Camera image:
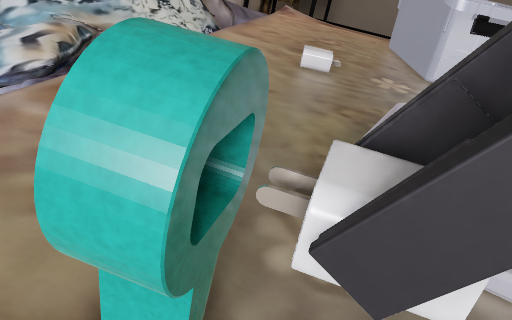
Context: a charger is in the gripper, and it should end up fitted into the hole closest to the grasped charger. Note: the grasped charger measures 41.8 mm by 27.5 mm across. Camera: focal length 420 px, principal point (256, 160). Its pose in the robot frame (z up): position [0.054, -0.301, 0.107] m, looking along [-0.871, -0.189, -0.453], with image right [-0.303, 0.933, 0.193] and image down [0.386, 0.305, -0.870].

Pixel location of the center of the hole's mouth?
(226, 174)

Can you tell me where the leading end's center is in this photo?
(263, 181)

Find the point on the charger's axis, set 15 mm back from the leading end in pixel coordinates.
(311, 197)

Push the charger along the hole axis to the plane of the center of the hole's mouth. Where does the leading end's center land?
(223, 168)

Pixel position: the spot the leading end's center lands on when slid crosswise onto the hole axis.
(264, 187)

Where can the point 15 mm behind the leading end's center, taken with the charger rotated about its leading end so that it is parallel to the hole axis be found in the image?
(311, 198)

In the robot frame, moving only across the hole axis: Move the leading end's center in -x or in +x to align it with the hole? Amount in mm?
3.7 mm -x

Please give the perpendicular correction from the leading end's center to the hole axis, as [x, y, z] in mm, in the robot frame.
[-3.7, 0.0, -4.0]

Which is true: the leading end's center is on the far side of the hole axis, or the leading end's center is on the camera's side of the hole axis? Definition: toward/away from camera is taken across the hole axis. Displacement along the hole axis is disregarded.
Camera's side

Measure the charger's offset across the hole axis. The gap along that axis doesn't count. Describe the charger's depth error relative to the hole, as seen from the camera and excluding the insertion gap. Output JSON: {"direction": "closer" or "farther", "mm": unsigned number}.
{"direction": "closer", "mm": 5.2}

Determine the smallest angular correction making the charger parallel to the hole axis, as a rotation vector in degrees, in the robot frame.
[0, 0, 0]

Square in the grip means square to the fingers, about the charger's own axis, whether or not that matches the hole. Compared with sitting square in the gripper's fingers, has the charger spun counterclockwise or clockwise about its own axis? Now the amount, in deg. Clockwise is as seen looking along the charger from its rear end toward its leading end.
1° clockwise

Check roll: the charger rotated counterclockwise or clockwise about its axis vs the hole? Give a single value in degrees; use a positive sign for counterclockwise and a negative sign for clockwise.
2

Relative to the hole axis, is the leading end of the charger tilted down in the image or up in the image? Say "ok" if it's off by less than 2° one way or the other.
ok

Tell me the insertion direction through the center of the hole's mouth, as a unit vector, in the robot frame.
[0.00, -1.00, 0.00]

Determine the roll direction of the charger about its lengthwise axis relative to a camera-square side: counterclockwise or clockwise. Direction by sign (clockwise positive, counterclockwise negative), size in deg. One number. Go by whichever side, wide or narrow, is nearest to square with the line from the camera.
-31

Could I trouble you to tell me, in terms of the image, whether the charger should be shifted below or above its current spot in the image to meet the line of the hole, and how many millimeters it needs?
Below, 1.6 mm

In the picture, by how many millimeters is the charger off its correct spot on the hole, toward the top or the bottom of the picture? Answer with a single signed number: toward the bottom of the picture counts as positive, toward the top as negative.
-1.6 mm

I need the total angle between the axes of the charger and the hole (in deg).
0
